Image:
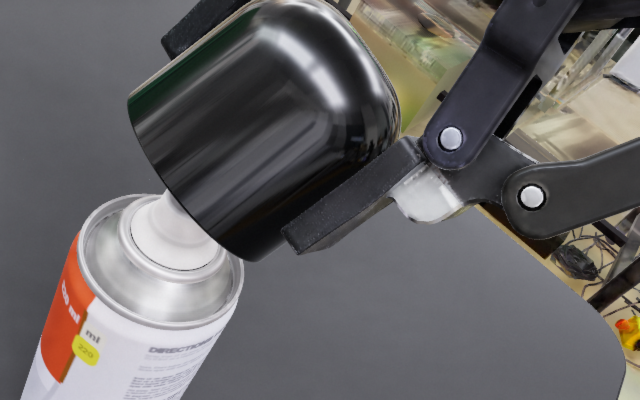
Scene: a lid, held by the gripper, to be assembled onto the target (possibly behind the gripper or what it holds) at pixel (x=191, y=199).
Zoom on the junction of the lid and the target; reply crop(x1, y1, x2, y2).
crop(70, 20, 410, 360)
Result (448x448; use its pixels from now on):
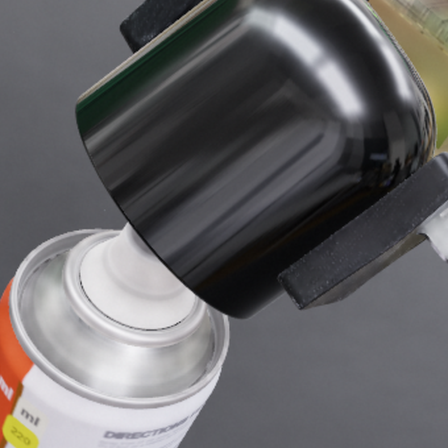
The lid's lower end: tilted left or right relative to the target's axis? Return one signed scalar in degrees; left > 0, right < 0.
27
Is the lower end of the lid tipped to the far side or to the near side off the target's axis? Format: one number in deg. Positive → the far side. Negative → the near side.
-22
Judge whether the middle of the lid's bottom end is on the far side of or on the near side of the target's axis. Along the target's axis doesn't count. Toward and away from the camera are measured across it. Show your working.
Lower end at (172, 205), target at (160, 236)
Gap along the axis ≈ 15.1 mm
Pushed straight on, it lands at (147, 257)
Its miss has a component of 24.3 px to the near side
Scale that way ≈ 3.29 px/mm
Offset = 24.3 / 3.29 = 7.4 mm
=> near side
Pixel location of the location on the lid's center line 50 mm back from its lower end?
(383, 48)
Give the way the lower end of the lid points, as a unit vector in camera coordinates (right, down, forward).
[-0.81, 0.57, 0.16]
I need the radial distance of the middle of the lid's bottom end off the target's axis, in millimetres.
7.4 mm
